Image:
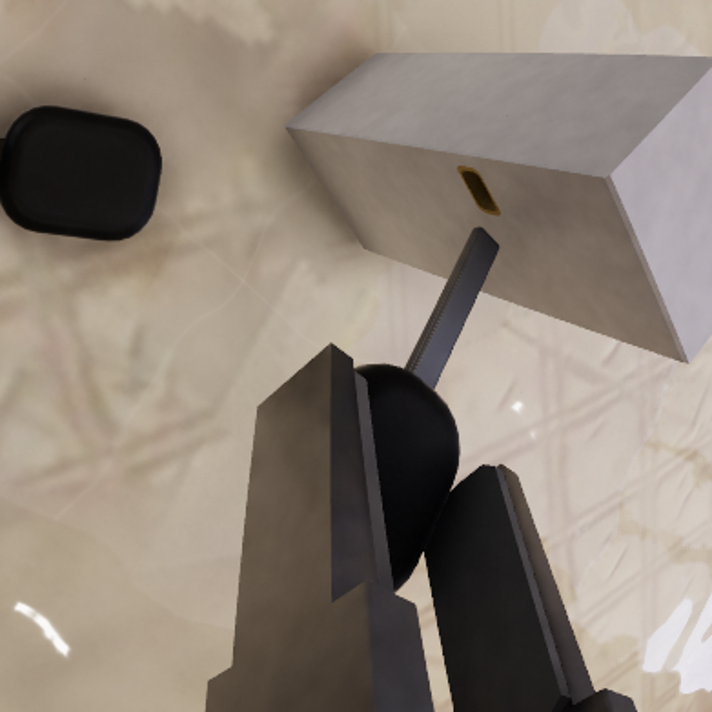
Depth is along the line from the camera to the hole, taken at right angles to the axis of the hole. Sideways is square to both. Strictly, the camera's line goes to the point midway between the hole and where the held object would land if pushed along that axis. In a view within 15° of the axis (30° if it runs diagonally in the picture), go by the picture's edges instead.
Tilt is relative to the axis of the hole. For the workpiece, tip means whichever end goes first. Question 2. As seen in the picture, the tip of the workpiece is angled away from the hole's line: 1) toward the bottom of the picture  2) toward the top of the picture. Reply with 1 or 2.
2
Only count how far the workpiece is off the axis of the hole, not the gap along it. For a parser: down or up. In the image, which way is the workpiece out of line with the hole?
down
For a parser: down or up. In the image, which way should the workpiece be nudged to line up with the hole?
up
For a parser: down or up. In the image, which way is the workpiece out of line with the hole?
down
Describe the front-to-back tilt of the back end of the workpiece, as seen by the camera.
Leaning toward the camera
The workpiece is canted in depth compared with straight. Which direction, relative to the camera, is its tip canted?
Away from the camera
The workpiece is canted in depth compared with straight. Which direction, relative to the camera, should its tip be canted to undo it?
Toward the camera
